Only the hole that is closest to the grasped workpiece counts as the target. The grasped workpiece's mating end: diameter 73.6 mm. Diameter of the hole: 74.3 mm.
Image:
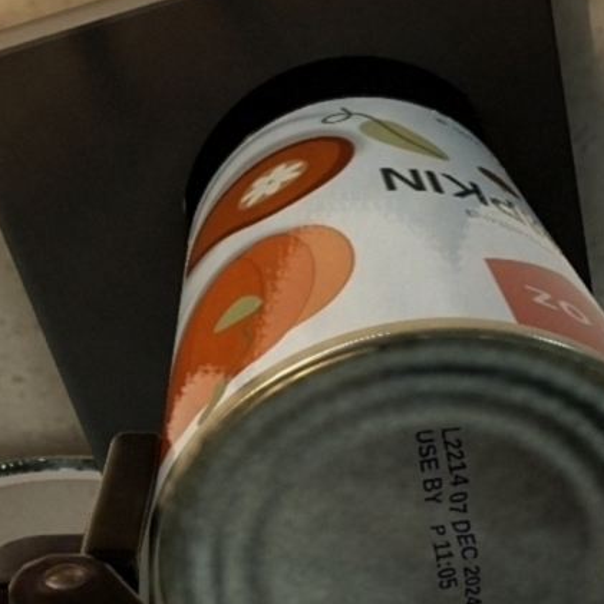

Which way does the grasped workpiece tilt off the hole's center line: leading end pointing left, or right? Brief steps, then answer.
Leading end at (354, 261)
50 mm back along its center line: (379, 365)
If it were straight, that would be at (387, 365)
The difference has a component of 8.1 px left
At about 5.64 px/mm, that's 8.1 / 5.64 = 1.4 mm
Its rear end leans asin(1.4 / 50) = 2° that way, so its leading end points right
So: right
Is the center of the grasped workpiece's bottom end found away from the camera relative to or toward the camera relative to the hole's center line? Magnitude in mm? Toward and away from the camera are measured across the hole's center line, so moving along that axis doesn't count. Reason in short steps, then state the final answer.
Leading end at (354, 261), hole at (348, 225)
Gap along the axis ≈ 7.6 mm
Pushed straight in, it lands at (350, 248)
Its miss has a component of 23.0 px away from the camera
Scale that way ≈ 4.15 px/mm
Offset = 23.0 / 4.15 = 5.5 mm
So: away, 5.5 mm
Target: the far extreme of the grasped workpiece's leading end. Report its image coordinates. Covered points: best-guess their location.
(399, 399)
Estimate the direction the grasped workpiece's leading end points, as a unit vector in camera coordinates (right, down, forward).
[0.01, -0.47, 0.88]
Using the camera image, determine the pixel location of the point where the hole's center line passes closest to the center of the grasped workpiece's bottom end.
(352, 237)
